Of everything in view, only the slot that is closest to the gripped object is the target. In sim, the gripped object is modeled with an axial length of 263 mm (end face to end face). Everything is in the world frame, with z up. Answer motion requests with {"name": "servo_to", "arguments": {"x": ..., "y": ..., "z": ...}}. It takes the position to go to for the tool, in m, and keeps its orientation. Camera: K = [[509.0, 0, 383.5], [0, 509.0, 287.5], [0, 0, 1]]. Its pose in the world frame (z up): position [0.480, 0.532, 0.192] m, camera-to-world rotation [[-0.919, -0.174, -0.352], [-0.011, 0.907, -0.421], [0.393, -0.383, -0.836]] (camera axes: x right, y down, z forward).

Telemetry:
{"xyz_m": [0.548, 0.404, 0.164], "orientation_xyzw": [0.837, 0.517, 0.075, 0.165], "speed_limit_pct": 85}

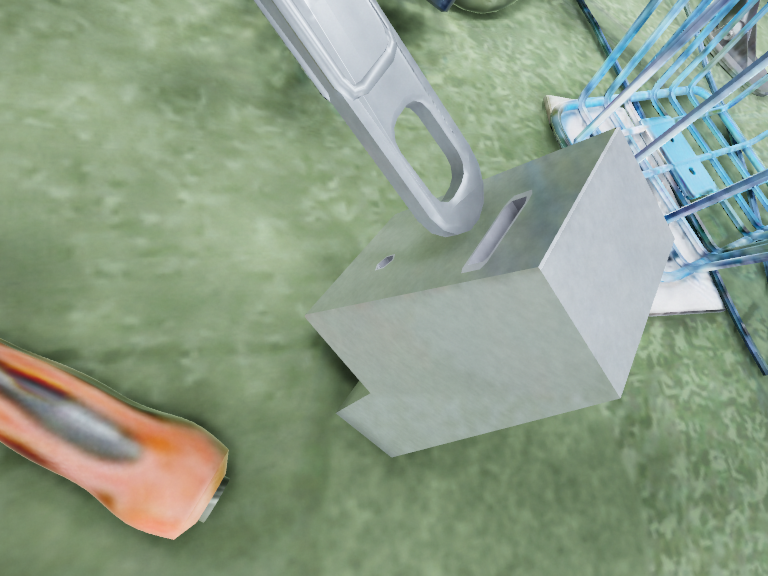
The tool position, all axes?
[0.548, 0.404, 0.164]
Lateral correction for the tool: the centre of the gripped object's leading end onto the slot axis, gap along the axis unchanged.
{"name": "servo_to", "arguments": {"x": 0.546, "y": 0.404, "z": 0.168}}
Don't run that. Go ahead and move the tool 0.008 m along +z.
{"name": "servo_to", "arguments": {"x": 0.548, "y": 0.404, "z": 0.172}}
